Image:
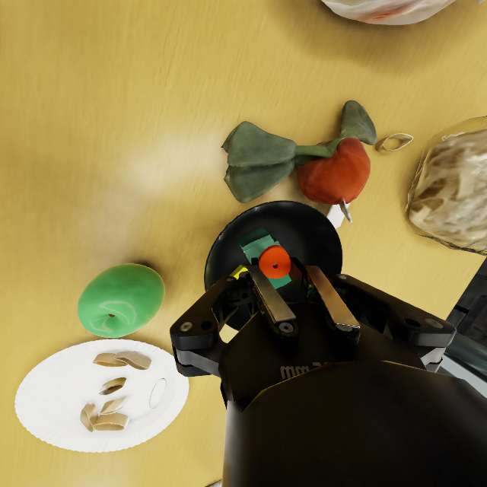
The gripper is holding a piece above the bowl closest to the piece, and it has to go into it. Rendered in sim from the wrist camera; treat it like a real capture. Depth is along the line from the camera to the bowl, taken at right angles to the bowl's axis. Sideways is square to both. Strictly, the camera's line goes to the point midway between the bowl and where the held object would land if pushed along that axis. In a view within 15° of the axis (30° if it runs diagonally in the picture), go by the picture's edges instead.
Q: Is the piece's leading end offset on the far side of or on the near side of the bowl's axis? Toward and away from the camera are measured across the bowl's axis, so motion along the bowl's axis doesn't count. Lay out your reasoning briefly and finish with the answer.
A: Leading end at (273, 260), bowl at (278, 276)
Gap along the axis ≈ 5.3 mm
Pushed straight in, it lands at (271, 258)
Its miss has a component of 17.6 px to the near side
Scale that way ≈ 0.76 px/mm
Offset = 17.6 / 0.76 = 23.2 mm
=> Near side

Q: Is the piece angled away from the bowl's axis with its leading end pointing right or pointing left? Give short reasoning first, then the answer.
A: Leading end at (273, 260)
10 mm back along its center line: (275, 264)
If it were straight, that would be at (277, 263)
The difference has a component of 2.1 px left
At about 0.98 px/mm, that's 2.1 / 0.98 = 2.1 mm
Its back end leans asin(2.1 / 10) = 12° that way, so its leading end points right
=> Right

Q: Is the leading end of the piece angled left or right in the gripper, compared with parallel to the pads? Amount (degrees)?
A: Unclear from this view: somewhere between 14° left and 16° right. A closer look or another angle would help.

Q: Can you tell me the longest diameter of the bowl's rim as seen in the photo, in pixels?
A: 145

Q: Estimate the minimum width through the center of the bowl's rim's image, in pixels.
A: 123
